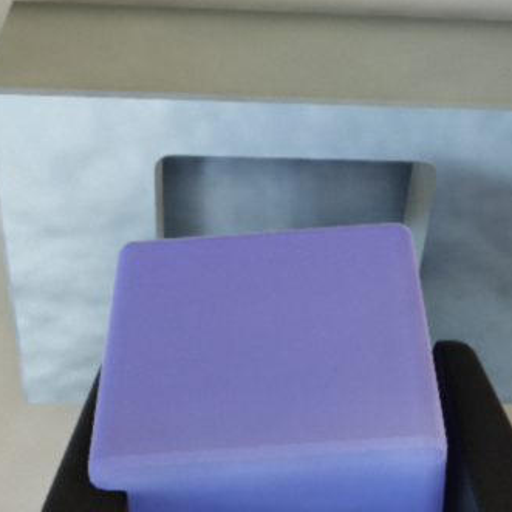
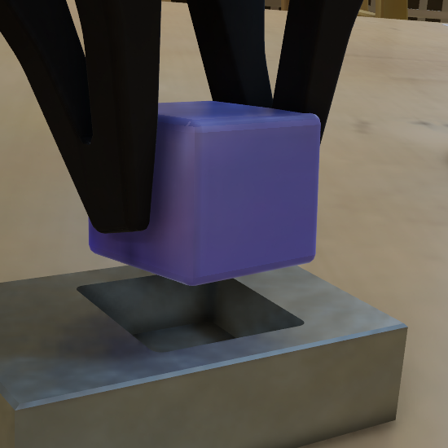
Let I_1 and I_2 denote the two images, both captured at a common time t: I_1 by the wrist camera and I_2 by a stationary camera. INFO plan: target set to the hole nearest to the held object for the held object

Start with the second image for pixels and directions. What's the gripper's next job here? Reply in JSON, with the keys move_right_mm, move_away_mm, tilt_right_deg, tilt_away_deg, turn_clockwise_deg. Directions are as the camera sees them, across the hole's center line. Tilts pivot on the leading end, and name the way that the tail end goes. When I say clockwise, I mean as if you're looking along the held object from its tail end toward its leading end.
{"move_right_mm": -1.8, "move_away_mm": -0.6, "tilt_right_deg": 3, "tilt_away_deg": -5, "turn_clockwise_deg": 8}
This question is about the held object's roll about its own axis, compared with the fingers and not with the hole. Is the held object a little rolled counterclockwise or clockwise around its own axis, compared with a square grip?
counterclockwise
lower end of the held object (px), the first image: (275, 322)
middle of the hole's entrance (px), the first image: (289, 271)
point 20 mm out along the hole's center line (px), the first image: (298, 408)
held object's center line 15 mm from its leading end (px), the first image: (278, 446)
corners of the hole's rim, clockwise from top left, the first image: (154, 154), (439, 161), (401, 367), (159, 365)
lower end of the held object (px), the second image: (201, 258)
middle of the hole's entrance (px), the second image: (188, 305)
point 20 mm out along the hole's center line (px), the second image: (195, 196)
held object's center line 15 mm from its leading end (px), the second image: (202, 174)
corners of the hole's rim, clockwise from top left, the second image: (72, 286), (214, 266), (308, 324), (155, 354)
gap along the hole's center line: 9 mm
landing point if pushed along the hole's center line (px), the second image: (198, 304)
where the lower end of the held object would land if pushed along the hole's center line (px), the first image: (273, 268)
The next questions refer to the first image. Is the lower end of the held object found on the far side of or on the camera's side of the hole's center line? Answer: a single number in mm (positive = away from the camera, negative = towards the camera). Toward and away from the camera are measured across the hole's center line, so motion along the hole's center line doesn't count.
-1
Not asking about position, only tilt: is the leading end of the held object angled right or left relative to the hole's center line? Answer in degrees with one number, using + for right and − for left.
1
